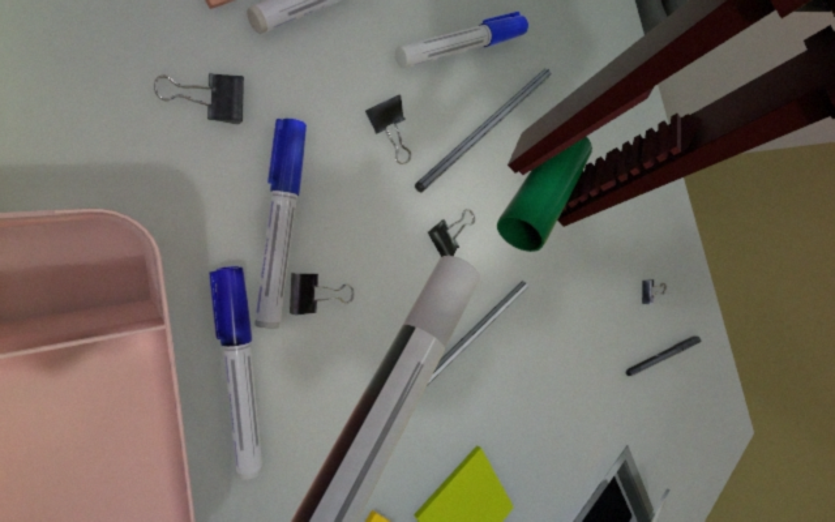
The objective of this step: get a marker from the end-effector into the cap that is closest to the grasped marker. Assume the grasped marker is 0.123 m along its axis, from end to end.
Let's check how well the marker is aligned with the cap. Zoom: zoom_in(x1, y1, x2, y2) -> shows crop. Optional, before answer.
zoom_in(310, 100, 640, 430)
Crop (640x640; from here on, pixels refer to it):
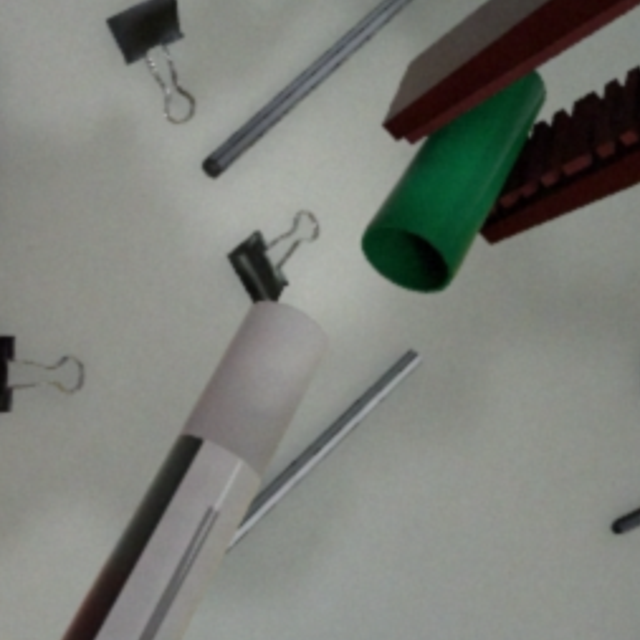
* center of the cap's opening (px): x=405, y=259
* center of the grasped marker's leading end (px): x=290, y=325
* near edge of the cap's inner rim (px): x=421, y=237
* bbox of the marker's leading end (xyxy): [250, 297, 331, 351]
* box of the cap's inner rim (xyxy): [365, 227, 448, 289]
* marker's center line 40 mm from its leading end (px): x=162, y=563
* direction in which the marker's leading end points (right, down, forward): [0.46, -0.79, 0.40]
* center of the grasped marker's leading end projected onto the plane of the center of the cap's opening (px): x=353, y=226
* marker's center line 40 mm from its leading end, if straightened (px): x=145, y=550
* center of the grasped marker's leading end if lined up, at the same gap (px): x=345, y=360
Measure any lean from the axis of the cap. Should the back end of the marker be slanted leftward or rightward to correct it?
It should be slanted leftward.
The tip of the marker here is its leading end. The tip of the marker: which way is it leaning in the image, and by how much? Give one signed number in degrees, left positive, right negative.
4°
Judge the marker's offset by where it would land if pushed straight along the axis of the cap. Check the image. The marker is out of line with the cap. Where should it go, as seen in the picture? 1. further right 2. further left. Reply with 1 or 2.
1
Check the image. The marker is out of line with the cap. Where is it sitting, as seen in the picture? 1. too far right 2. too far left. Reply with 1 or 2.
2
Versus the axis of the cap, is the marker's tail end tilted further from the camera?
yes
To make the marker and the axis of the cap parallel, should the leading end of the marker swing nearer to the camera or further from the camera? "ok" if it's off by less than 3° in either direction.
ok
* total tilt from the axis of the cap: 4°
